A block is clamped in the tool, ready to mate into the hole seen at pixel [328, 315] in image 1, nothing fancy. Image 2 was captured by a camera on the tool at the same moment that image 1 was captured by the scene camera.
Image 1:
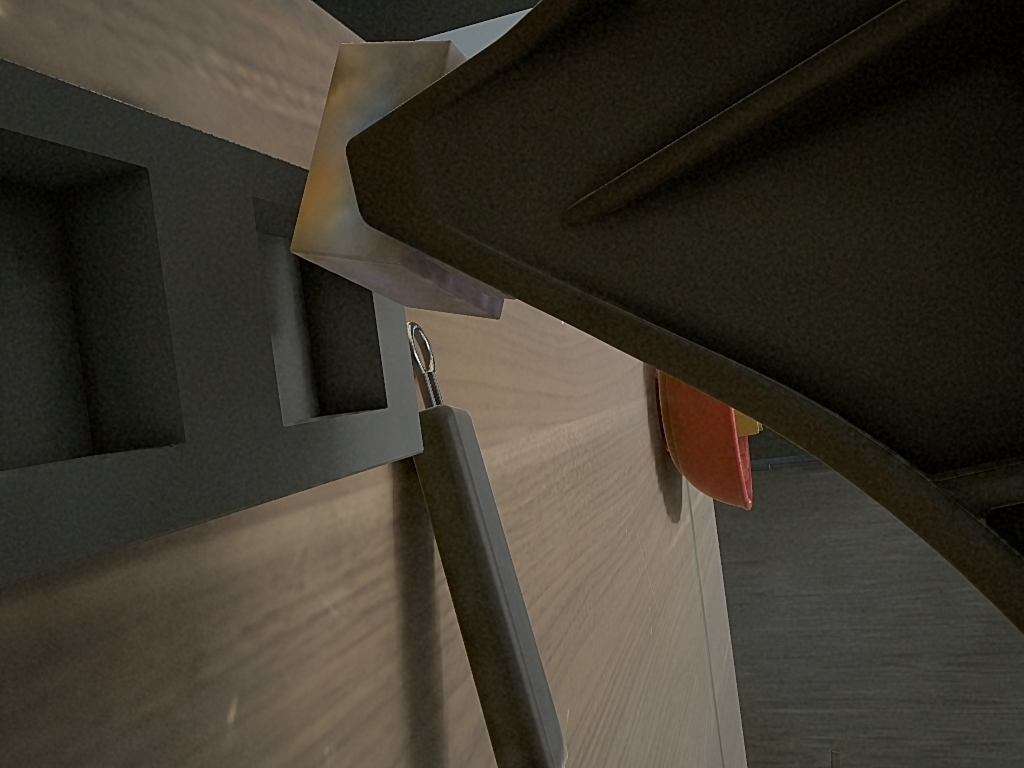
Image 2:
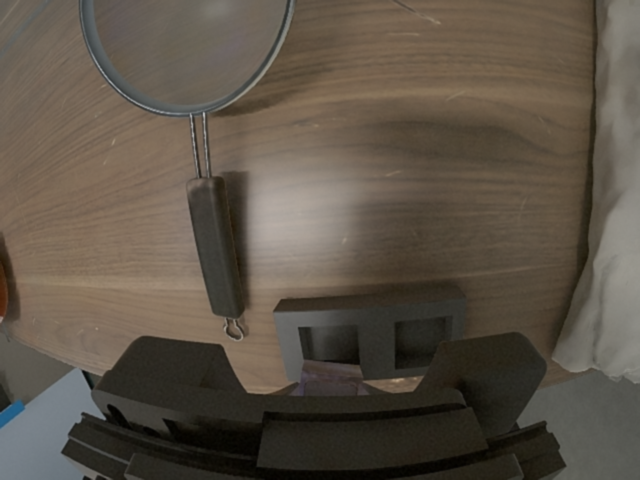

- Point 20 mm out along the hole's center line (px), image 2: x=325, y=371
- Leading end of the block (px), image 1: x=375, y=187
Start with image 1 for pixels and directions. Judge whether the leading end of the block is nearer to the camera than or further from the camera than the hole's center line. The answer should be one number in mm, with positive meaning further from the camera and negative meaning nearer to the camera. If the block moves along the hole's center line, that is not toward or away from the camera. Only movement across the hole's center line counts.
6
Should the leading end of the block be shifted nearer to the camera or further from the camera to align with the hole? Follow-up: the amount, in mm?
Nearer, 6 mm
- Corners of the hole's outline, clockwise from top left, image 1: x=251, y=196, x=363, y=226, x=388, y=408, x=283, y=426
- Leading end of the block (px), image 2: x=328, y=387
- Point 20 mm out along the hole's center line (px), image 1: x=439, y=295
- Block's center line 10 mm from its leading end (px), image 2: x=328, y=394
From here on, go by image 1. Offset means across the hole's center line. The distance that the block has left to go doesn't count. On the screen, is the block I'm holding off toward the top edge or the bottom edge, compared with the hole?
top
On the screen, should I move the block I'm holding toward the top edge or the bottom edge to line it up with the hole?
bottom
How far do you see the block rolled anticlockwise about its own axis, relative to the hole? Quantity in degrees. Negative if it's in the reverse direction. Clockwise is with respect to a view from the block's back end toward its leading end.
-13
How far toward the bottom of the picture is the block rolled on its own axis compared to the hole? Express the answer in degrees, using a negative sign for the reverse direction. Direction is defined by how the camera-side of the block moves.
-13
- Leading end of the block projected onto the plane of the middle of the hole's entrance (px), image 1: x=318, y=200
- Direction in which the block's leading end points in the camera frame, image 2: [0.02, 0.08, 1.00]
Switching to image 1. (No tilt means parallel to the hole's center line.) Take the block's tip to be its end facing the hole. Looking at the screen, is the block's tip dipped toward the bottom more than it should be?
No
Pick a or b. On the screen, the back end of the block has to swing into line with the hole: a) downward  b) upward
b
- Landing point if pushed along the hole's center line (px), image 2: x=330, y=376
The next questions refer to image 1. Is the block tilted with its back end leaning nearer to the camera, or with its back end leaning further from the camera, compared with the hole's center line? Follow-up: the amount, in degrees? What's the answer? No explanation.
Nearer, 12°
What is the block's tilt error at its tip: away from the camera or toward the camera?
The tip is off by 12° away from the camera.
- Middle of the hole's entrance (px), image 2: x=330, y=350
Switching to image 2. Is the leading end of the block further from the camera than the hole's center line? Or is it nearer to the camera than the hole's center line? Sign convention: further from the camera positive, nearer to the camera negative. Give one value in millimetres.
19
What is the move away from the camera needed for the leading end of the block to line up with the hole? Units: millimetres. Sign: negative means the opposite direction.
-19
